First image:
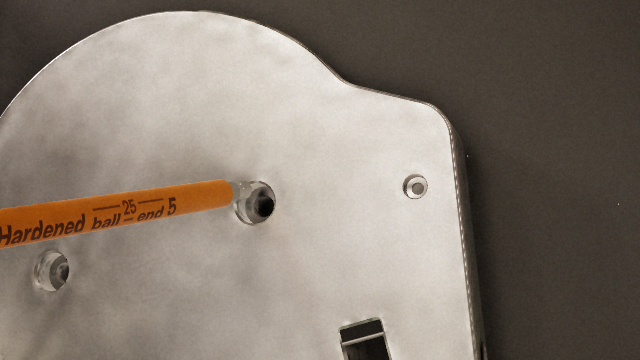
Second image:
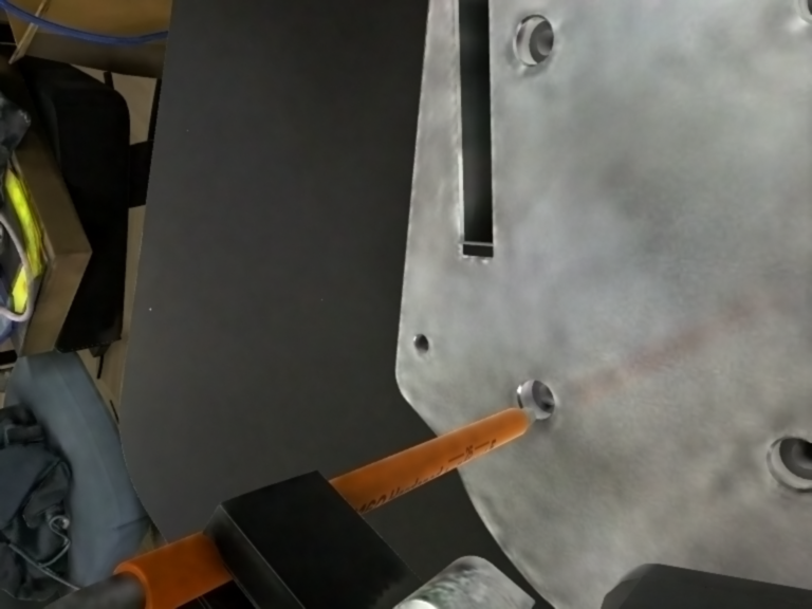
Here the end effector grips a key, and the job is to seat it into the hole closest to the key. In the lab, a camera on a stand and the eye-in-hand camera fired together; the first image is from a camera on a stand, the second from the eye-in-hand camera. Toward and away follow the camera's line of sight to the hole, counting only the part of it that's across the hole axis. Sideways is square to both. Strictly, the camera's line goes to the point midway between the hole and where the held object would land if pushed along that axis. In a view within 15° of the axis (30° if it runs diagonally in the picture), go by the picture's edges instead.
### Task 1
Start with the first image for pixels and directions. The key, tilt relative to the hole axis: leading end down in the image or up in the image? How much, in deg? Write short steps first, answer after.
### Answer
Leading end at [246, 189]
50 mm back along its center line: [118, 209]
If it were straight, that would be at [154, 153]
The difference has a component of 65.3 px down in the image
At about 4.44 px/mm, that's 65.3 / 4.44 = 14.7 mm
Its rear end leans asin(14.7 / 50) = 17° that way, so its leading end points up in the image
Answer: 17° up
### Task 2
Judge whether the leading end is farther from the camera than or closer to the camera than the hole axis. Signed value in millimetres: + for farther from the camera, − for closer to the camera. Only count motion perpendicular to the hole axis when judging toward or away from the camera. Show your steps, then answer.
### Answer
The first image: leading end at [246, 189], hole at [254, 203]
The second image: leading end at [529, 415], hole at [535, 400]
Let g be the gap along the axis, d the offset away from the first image's camera, and s the offset downward in the first image
s ≈ -2.9 mm
In the first image it looks 3.5 mm out along the axis: 0.43 g + 0.9 d + 0.01 s = 3.5
In the second image it looks 3.5 mm out along the axis: 0.63 g - 0.29 d - 0.72 s = 3.5
Solving: g = 3.3 mm, d = 2.3 mm
Answer: 2.3
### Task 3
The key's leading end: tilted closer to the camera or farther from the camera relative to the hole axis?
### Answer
Closer
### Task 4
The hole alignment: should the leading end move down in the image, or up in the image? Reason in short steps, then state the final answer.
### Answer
Leading end at [246, 189], hole at [254, 203]
Gap along the axis ≈ 3.3 mm
Pushed straight in, it lands at [251, 191]
Its miss has a component of 10.0 px up in the image
Scale that way ≈ 3.49 px/mm
Offset = 10.0 / 3.49 = 2.9 mm
Answer: Down
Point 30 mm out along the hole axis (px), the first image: [206, 185]
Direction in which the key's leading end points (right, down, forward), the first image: [0.50, -0.08, 0.86]
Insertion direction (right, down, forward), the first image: [0.32, 0.17, 0.93]
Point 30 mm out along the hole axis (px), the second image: [469, 430]
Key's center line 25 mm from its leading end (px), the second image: [496, 430]
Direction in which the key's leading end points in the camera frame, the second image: [0.49, -0.02, 0.87]
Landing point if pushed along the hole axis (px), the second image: [536, 412]
